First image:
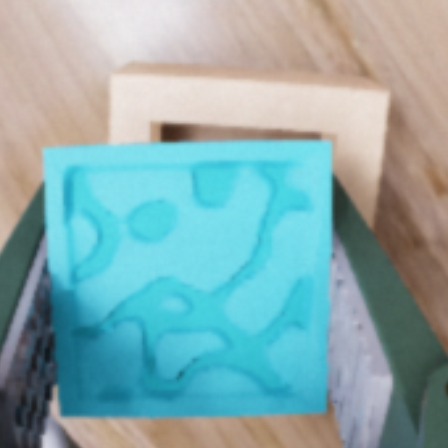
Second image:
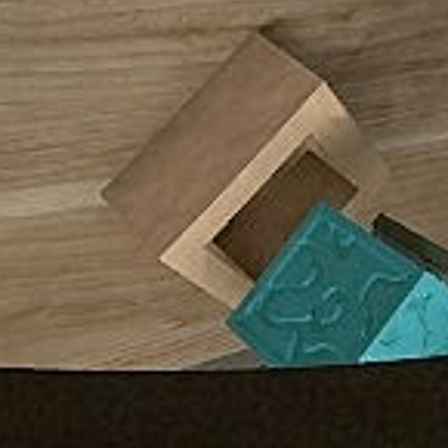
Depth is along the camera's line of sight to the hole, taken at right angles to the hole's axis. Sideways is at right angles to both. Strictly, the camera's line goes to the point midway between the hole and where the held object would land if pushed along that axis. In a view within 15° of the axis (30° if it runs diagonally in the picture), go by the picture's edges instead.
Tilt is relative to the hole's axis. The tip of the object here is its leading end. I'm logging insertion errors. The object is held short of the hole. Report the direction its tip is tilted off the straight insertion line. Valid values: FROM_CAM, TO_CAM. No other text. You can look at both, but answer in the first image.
FROM_CAM

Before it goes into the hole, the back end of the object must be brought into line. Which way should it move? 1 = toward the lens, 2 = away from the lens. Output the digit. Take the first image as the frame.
2

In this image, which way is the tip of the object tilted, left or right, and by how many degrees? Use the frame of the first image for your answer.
Left, 3 degrees

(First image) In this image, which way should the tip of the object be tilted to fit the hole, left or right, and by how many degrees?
Right, 3 degrees

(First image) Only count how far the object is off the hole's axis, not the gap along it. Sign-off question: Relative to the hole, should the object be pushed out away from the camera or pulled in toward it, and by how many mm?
Out away from the camera, 1.3 mm

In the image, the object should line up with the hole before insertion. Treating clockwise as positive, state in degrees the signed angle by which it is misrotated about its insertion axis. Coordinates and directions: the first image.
-4°

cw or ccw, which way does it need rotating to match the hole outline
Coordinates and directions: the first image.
cw

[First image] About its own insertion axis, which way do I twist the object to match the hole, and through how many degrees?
Clockwise, through 4 degrees.

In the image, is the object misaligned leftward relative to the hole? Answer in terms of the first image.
Yes

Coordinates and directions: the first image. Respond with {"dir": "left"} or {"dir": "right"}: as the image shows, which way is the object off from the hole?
{"dir": "left"}

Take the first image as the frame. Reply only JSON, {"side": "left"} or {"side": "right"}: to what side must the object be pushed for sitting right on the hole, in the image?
{"side": "right"}
